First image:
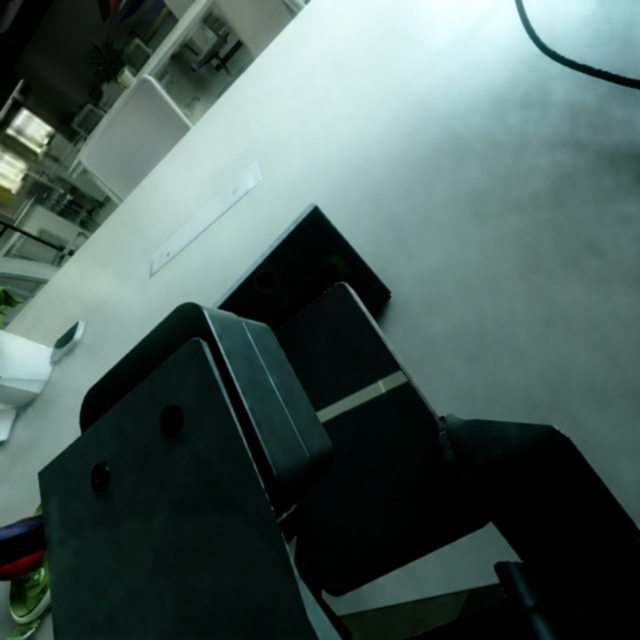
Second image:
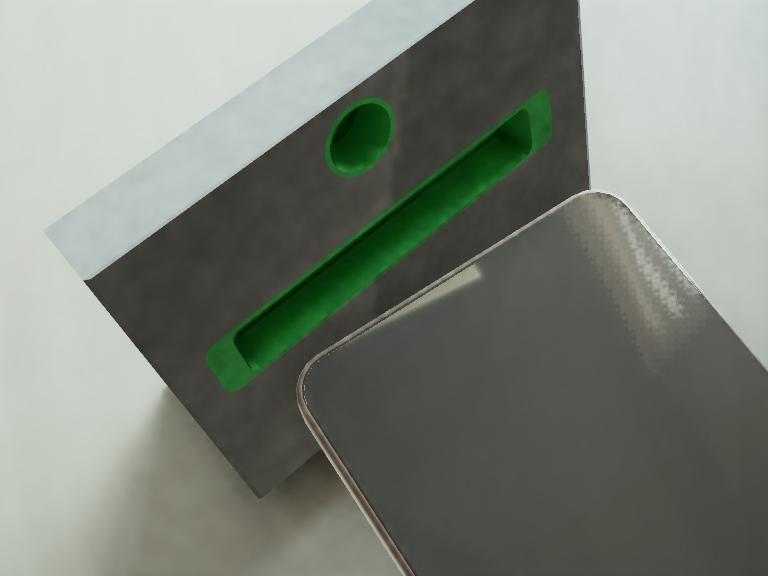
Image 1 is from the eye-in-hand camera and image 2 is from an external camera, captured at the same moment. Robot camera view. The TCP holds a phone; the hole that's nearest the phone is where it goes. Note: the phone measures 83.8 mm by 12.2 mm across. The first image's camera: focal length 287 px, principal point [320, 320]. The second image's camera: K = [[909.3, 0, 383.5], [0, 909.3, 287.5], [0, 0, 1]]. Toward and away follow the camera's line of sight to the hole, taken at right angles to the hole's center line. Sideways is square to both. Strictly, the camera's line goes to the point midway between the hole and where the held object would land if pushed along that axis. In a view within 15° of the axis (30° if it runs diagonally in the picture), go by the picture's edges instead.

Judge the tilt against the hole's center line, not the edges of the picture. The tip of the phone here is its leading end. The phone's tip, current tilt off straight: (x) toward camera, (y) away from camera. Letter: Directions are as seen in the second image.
x
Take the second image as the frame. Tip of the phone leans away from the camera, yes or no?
No
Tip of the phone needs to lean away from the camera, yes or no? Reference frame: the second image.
Yes
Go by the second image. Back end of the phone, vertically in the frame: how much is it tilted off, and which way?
14°, down
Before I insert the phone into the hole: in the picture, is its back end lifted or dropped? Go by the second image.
Dropped
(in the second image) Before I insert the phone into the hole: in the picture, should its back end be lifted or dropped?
Lifted
